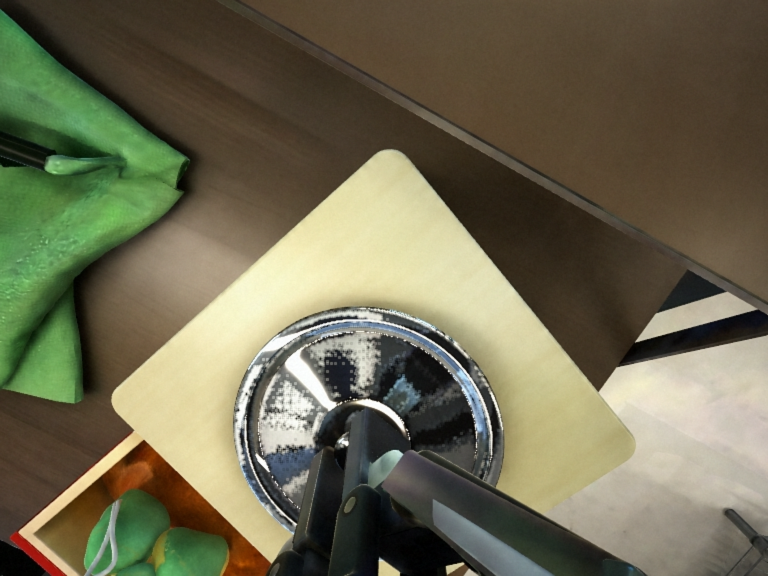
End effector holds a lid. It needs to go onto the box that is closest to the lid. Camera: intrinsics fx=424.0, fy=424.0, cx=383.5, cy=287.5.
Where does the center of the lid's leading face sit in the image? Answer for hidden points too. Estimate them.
(364, 437)
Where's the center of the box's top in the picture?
(366, 425)
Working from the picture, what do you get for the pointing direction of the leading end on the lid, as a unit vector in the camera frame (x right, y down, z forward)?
[0.12, -0.17, 0.98]
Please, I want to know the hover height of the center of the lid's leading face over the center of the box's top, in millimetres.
8.6
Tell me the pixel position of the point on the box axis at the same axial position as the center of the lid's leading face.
(364, 437)
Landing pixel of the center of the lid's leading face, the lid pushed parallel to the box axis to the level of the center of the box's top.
(367, 425)
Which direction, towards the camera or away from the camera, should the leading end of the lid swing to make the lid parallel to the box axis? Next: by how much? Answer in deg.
2.0 degrees towards
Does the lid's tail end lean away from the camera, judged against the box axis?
no
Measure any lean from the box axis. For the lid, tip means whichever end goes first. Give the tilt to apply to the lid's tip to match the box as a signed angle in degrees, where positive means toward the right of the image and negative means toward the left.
-3.9°
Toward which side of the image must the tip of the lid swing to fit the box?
Left
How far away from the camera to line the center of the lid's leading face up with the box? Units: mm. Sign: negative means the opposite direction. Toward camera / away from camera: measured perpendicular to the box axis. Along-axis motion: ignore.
+0.1
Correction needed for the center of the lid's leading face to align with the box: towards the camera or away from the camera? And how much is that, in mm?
0.1 mm away
